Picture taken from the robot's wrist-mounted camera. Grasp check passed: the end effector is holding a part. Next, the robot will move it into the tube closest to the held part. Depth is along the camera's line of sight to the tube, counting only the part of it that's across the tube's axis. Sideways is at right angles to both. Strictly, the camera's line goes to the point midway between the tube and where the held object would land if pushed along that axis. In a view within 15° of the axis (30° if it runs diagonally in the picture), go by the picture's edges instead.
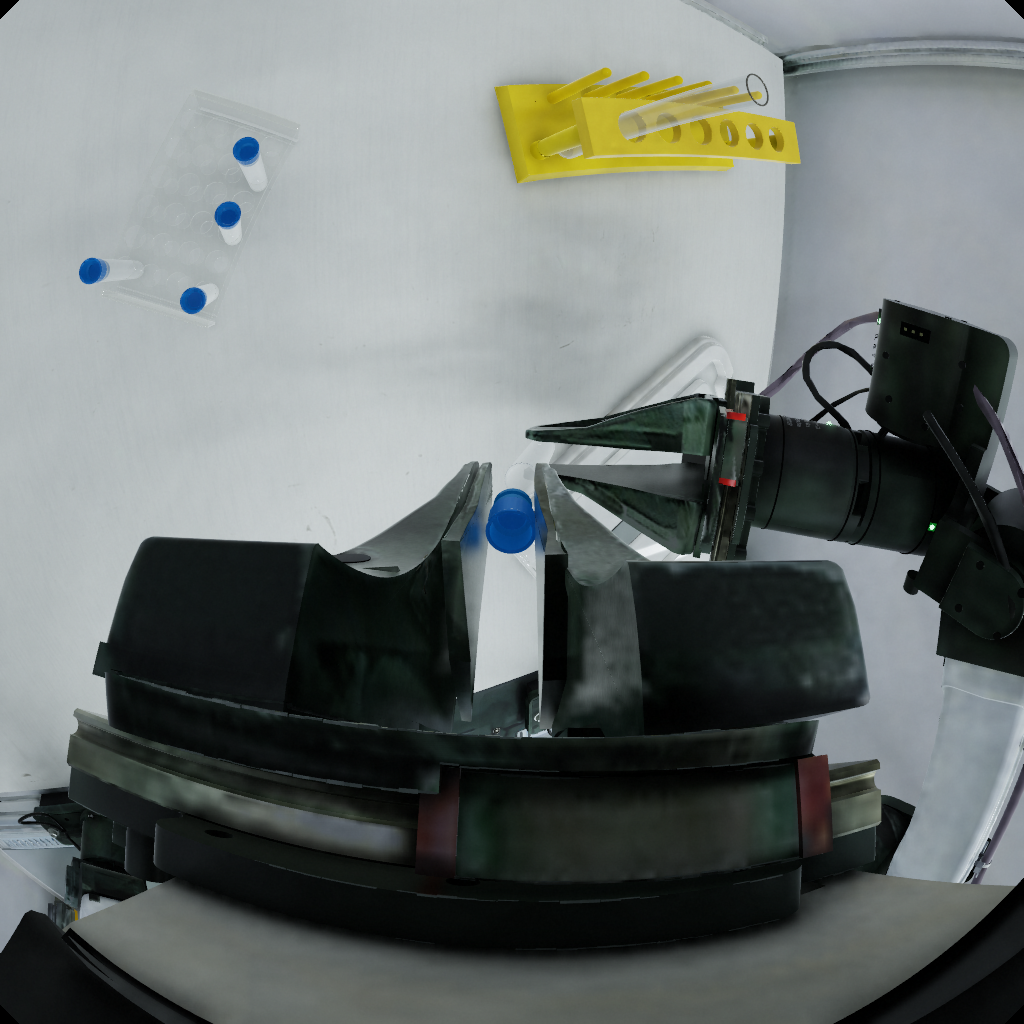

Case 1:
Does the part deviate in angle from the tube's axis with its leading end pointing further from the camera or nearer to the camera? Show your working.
Leading end at x=513, y=503
10 mm back along its center line: x=511, y=520
If it were straight, that would be at x=506, y=514
The difference has a component of 3.1 px further from the camera
At about 3.54 px/mm, that's 3.1 / 3.54 = 0.9 mm
Its rear end leans asin(0.9 / 10) = 5° that way, so its leading end points nearer to the camera
Final answer: Nearer

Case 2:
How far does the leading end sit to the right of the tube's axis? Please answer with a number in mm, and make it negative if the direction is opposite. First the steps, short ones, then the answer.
Leading end at x=513, y=503, tube at x=522, y=480
Gap along the axis ≈ 29.0 mm
Pushed straight in, it lands at x=526, y=480
Its miss has a component of 4.2 px to the right
Scale that way ≈ 2.94 px/mm
Offset = 4.2 / 2.94 = 1.4 mm
Final answer: 1.4

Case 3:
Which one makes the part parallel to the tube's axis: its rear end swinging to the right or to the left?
Left
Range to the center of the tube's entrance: 16.7 cm
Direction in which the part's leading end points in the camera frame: [0.04, -0.45, 0.89]
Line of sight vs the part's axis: 26°
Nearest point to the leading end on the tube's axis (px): x=507, y=503
